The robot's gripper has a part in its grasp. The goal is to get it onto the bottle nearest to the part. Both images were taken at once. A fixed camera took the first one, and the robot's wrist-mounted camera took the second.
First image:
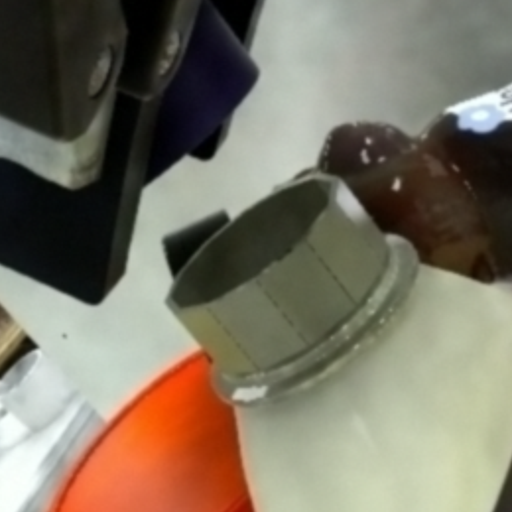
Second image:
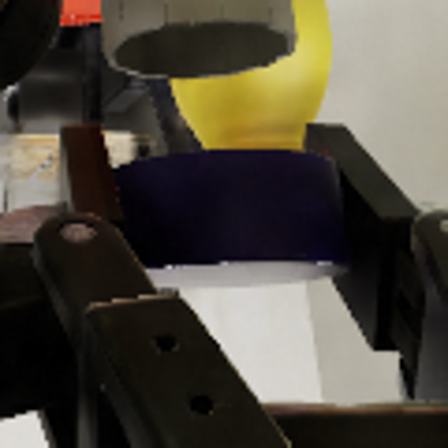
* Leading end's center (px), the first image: (158, 150)
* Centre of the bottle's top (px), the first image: (248, 241)
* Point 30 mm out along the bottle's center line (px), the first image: (133, 99)
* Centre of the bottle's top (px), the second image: (199, 52)
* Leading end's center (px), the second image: (214, 173)
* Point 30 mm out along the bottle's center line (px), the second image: (217, 224)
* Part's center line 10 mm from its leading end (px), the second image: (220, 233)
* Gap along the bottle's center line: 21.2 mm
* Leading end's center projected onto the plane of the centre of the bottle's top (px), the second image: (202, 55)
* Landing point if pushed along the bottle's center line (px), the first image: (238, 248)
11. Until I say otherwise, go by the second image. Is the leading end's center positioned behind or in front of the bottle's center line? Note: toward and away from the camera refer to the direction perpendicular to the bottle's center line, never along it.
Behind
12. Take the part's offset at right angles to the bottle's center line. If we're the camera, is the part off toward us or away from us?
away from us
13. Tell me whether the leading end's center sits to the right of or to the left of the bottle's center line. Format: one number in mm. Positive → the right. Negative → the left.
+0.4
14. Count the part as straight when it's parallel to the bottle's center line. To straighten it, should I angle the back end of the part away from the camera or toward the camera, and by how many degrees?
Away from the camera, 1.7 degrees
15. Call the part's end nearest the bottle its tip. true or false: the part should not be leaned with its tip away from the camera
true
